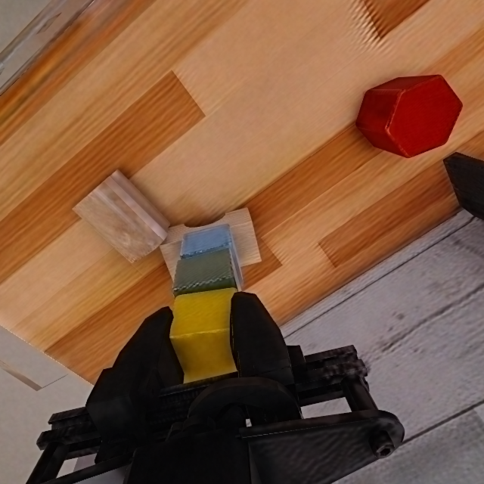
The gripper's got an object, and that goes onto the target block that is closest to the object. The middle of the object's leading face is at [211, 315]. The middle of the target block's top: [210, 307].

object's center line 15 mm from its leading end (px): [210, 337]
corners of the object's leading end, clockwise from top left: [175, 294], [236, 286], [243, 335], [187, 343]
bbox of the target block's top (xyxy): [170, 274, 248, 338]
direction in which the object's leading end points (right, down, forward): [-0.07, -0.42, 0.91]
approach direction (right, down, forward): [-0.10, -0.43, 0.90]
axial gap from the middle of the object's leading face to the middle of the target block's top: 1 mm
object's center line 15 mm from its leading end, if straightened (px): [211, 337]
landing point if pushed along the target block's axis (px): [211, 314]
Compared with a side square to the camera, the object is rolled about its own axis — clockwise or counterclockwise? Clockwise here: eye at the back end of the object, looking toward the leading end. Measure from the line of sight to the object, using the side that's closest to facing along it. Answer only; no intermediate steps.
counterclockwise
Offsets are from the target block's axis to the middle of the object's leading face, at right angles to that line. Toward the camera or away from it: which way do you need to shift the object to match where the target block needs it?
Toward
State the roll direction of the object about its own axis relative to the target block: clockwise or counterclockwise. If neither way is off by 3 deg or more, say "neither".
clockwise
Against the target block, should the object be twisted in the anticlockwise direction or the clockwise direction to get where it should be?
anticlockwise
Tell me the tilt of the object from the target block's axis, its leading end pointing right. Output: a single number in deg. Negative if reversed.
1
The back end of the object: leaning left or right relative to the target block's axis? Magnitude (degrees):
1 deg left
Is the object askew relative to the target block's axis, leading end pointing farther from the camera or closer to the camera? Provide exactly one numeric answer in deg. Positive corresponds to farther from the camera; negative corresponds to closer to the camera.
1
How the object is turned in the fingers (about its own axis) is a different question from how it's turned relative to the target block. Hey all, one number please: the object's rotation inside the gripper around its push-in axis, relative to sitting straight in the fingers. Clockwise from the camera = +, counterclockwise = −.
6°
